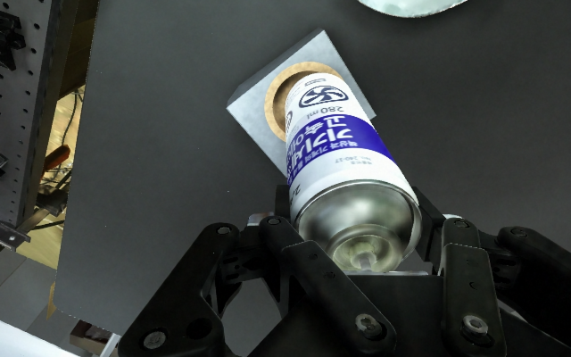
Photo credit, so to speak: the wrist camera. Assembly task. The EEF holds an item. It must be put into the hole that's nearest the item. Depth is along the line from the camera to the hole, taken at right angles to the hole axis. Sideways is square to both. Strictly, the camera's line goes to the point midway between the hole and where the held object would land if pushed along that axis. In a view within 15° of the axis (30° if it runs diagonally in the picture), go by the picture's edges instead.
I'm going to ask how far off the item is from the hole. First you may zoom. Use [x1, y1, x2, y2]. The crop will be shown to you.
[210, 0, 540, 330]
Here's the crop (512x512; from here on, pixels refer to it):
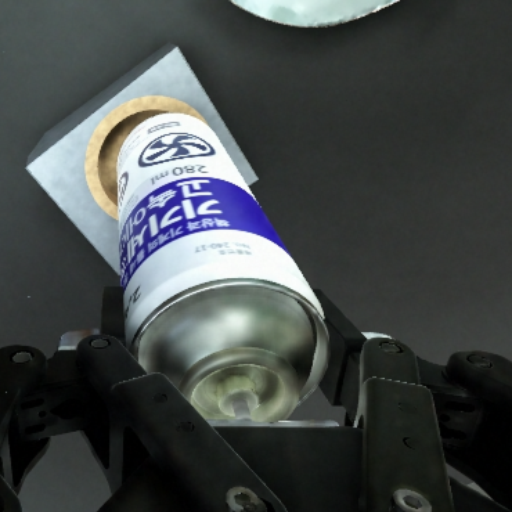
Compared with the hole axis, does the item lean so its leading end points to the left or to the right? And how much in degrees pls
5 degrees right
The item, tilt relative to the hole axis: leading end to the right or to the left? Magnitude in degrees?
5 degrees right
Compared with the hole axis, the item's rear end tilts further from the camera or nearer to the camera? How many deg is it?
1 degree further
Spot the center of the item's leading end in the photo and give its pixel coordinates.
(169, 164)
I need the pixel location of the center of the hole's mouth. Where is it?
(151, 166)
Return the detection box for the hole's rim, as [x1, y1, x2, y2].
[97, 109, 205, 216]
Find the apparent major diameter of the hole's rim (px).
110
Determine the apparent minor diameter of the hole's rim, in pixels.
104
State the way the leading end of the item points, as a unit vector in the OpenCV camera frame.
[-0.01, -0.54, 0.84]
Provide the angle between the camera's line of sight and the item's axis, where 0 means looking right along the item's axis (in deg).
21
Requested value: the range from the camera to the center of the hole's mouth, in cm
29.7 cm
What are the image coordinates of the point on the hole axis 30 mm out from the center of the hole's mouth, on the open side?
(159, 182)
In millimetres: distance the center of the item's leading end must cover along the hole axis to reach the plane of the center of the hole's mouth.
Unclear from this far: roughly 0 to 28 mm. A closer look would help.
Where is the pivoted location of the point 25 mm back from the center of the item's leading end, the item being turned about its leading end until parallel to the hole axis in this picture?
(177, 177)
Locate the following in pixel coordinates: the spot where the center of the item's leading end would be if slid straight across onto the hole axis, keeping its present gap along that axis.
(154, 170)
